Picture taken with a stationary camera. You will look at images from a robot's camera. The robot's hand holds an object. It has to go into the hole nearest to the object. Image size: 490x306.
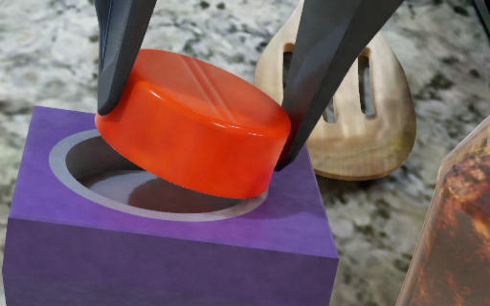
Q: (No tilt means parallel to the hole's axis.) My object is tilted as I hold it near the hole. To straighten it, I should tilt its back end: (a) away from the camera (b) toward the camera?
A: b

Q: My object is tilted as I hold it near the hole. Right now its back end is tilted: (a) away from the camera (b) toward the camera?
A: a

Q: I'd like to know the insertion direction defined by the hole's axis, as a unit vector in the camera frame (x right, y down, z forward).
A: [-0.17, 0.91, 0.38]

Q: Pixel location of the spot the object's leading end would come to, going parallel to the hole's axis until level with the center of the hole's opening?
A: (178, 171)

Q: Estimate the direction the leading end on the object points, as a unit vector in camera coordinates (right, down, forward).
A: [-0.38, 0.87, 0.32]

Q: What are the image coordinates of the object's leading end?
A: (182, 151)

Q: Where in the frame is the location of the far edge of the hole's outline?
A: (166, 136)

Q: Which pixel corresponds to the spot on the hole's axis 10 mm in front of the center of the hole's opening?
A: (164, 141)

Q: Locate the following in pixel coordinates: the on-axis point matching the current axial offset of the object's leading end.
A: (163, 151)

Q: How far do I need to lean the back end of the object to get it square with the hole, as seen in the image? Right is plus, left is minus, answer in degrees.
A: -12°

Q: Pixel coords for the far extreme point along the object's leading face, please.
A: (185, 121)

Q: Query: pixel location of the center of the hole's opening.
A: (159, 170)

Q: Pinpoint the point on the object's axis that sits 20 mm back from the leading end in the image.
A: (206, 93)

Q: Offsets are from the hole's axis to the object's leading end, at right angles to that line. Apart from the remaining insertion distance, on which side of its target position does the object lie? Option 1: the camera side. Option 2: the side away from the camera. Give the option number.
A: 2

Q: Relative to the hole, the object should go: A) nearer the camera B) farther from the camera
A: A
